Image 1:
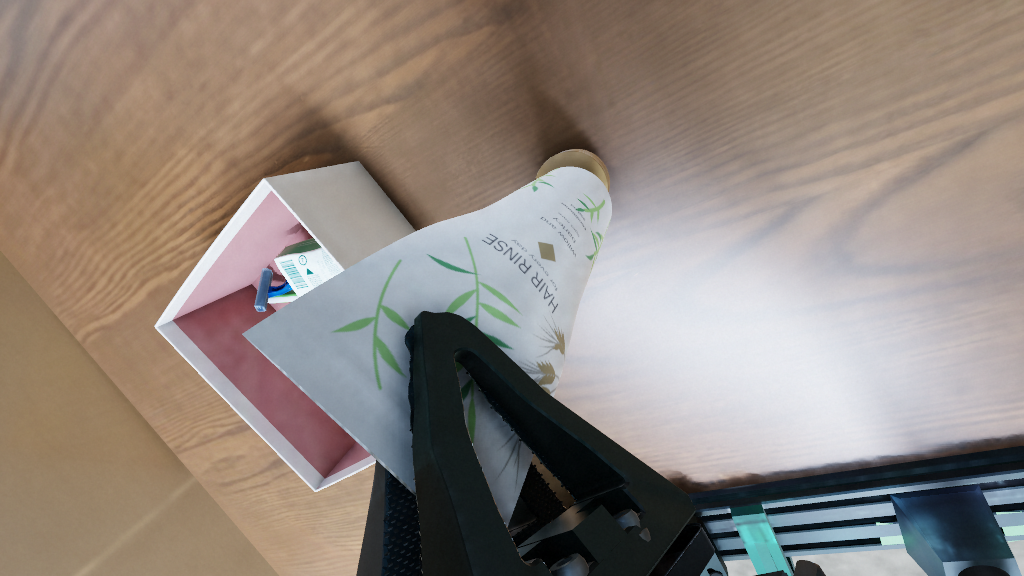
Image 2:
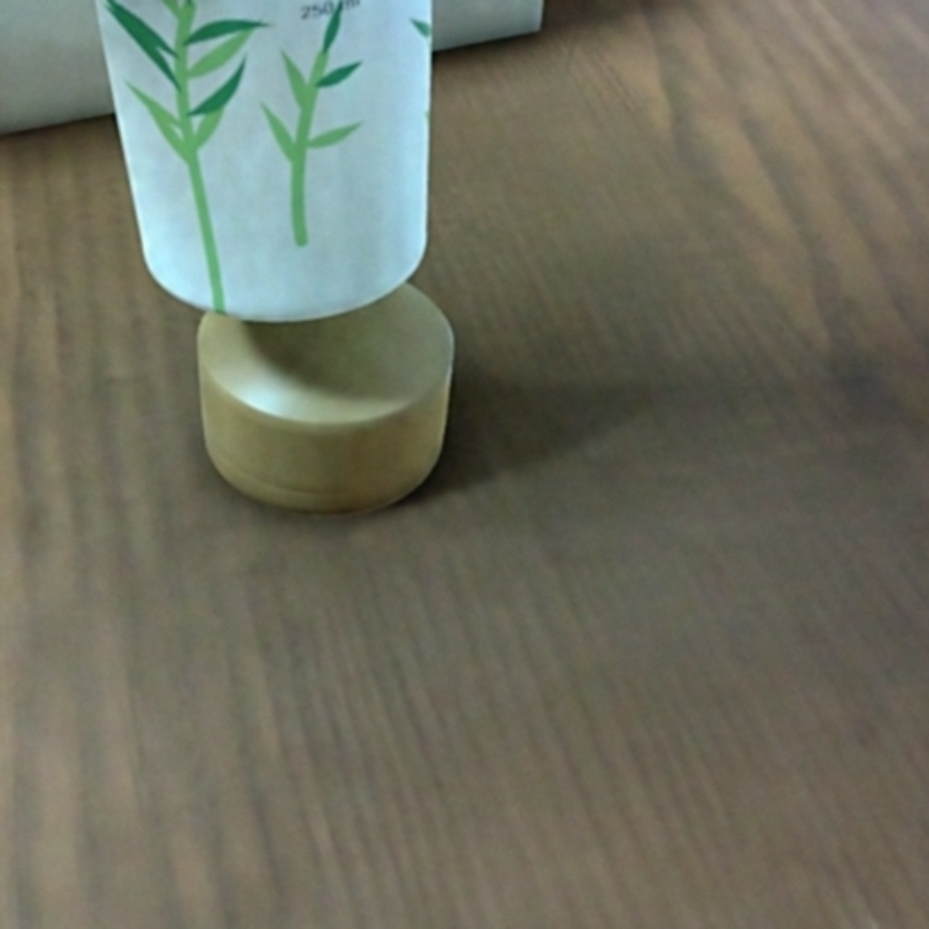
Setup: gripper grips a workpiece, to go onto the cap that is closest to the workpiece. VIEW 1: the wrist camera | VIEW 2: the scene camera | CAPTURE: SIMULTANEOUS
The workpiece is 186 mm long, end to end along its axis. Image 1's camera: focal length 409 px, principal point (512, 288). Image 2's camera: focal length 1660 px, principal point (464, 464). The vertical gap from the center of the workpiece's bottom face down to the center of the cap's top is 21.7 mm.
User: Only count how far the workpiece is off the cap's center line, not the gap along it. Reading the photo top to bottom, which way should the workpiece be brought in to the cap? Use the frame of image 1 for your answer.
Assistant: Toward the top
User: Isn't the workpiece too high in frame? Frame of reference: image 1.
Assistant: No
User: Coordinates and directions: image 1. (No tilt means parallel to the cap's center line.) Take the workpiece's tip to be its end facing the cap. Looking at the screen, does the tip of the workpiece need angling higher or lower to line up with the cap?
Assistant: Lower
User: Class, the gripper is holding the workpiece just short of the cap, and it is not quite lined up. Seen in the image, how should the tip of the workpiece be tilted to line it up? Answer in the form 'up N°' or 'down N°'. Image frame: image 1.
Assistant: down 5°
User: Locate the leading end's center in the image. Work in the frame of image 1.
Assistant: (570, 208)
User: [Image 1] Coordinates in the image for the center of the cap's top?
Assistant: (570, 190)
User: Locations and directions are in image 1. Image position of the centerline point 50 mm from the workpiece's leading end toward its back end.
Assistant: (547, 238)
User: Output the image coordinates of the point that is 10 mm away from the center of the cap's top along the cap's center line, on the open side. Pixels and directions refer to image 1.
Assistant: (567, 193)
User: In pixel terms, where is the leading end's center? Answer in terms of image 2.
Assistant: (286, 248)
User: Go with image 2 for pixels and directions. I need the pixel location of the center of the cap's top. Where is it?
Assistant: (326, 337)
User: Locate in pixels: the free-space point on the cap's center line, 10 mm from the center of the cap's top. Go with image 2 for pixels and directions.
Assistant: (327, 294)
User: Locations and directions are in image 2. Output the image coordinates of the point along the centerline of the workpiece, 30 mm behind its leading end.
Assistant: (275, 90)
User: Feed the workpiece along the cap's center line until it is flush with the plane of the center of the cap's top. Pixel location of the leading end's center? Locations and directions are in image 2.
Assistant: (286, 343)
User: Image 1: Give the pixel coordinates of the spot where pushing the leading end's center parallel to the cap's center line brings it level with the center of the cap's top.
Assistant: (575, 201)
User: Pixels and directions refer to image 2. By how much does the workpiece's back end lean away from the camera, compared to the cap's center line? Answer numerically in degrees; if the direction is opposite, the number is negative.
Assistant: 5
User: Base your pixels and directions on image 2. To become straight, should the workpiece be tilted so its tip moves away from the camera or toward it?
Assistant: It should be tilted so its tip moves away from the camera.
